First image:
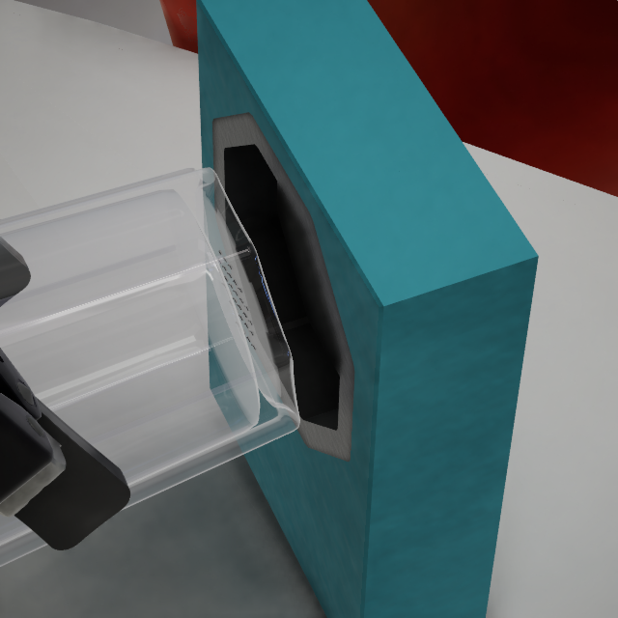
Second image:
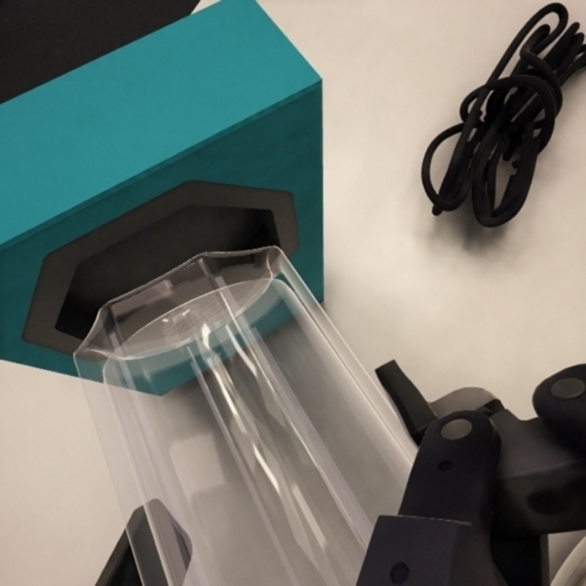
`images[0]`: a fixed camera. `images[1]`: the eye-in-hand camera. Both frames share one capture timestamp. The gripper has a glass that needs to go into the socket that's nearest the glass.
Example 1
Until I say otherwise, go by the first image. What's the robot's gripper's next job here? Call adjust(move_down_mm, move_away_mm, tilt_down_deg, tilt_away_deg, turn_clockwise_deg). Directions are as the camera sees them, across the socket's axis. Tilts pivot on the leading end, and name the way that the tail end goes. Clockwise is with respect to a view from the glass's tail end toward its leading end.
adjust(0.6, -1.6, -2, -5, 0)
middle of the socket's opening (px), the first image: [279, 286]
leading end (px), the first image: [247, 294]
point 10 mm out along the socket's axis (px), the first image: [241, 299]
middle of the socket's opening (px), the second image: [183, 285]
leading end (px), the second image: [190, 308]
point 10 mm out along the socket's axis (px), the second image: [196, 310]
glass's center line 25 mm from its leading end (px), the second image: [226, 378]
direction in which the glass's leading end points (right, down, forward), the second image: [-0.49, -0.84, 0.25]
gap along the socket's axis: 8 mm
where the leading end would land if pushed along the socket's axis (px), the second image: [180, 288]
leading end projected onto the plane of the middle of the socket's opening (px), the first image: [277, 285]
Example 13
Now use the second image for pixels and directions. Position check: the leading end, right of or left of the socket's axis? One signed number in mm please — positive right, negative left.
-1
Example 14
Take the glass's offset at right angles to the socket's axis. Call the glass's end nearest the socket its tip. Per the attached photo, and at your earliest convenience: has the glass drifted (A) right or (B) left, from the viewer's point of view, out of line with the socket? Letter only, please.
B
